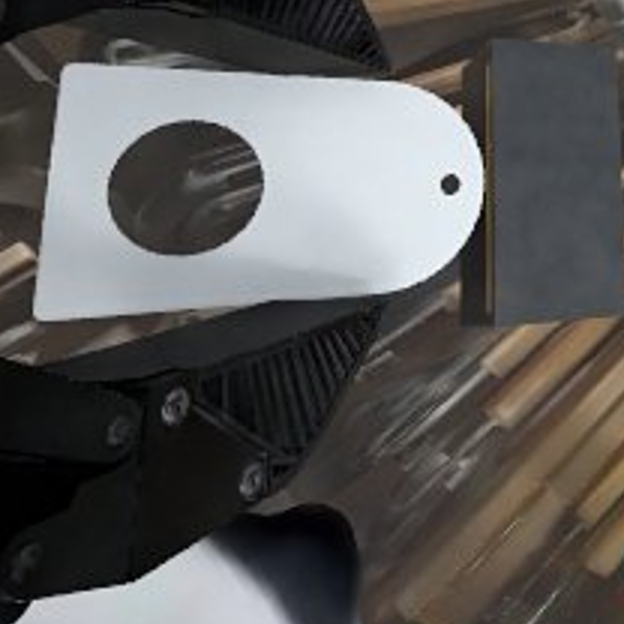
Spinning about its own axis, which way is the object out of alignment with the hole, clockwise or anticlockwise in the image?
It's out clockwise.
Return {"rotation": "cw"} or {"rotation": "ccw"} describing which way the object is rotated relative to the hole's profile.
{"rotation": "cw"}
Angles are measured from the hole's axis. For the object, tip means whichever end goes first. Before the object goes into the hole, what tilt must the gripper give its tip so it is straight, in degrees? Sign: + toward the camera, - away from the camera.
+4.0°
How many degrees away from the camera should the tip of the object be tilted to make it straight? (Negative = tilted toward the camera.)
-4.0°
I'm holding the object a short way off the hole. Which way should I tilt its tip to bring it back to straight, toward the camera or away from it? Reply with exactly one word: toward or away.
toward
